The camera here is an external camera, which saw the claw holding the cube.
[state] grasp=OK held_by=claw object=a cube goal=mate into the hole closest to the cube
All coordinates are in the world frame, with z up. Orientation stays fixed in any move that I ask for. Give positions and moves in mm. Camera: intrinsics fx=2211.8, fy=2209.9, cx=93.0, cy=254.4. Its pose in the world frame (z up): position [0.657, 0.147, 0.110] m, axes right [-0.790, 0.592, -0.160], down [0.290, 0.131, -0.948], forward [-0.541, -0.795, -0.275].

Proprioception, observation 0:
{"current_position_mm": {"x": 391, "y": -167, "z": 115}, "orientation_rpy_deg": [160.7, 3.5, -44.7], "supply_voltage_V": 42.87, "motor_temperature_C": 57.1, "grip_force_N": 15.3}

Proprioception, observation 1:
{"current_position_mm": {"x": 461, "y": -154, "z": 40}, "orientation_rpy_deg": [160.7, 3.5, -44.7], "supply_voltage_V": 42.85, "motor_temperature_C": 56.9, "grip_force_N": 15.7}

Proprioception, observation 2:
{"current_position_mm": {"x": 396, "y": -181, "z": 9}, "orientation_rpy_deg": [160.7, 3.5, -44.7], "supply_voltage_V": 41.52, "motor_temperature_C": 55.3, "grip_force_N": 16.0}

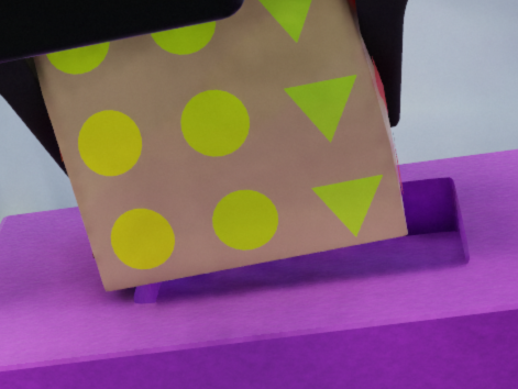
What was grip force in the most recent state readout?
16.0 N
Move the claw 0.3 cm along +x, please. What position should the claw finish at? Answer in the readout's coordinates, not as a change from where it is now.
{"x": 399, "y": -181, "z": 9}
